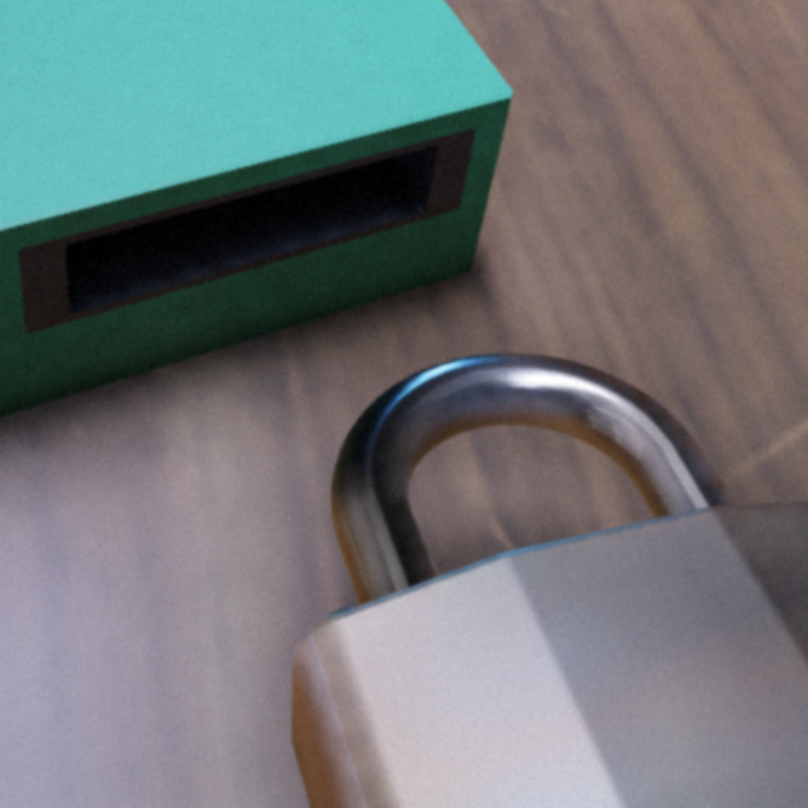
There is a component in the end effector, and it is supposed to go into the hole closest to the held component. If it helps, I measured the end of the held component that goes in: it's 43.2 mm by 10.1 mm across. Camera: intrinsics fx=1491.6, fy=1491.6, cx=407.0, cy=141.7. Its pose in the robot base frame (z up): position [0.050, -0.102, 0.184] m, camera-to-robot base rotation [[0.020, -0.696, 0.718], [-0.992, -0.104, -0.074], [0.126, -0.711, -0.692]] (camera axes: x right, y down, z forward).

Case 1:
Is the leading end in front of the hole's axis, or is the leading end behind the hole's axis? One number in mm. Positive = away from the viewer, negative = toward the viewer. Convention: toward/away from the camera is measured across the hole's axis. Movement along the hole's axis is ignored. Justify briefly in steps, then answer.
Leading end at [461, 368], hole at [259, 227]
Gap along the axis ≈ 29.8 mm
Pushed straight in, it lands at [339, 170]
Its miss has a component of 9.1 px toward the viewer
Scale that way ≈ 5.33 px/mm
Offset = 9.1 / 5.33 = 1.7 mm
Answer: -1.7
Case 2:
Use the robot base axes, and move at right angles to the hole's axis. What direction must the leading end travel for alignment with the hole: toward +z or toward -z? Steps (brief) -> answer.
Move to the right ≈ -11.1 mm, along [0.42, -0.81, 0.41]
Move away from the viewer ≈ 1.7 mm, along [0.19, -0.36, -0.91]
z: -11.1 × 0.41 + 1.7 × -0.91 = -6.1 mm
Answer: -z
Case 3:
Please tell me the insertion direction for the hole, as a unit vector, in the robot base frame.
[0.88, 0.47, 0.00]
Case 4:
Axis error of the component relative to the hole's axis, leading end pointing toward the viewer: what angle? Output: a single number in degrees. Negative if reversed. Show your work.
If it were straight, the component would be seen about 61° from end-on
It's seen about 47° from end-on
Its tail end leans 61 - 47 = 14° toward the viewer, so its leading end points away from the viewer
Answer: -14
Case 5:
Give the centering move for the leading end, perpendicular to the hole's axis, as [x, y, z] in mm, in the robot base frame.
[-4.4, 8.4, -6.1]
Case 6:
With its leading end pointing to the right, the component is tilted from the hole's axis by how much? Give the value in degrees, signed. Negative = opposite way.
4
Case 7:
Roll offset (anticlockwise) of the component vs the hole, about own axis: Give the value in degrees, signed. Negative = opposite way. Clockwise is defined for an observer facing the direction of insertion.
0
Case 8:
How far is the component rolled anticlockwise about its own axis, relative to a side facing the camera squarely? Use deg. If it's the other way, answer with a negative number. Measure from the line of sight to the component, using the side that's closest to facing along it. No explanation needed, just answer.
-23
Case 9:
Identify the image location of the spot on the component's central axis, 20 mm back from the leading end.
[534, 513]
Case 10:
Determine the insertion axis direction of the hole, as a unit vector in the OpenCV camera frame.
[-0.44, -0.66, 0.60]
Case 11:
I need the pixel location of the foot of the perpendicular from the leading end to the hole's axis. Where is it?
[371, 431]
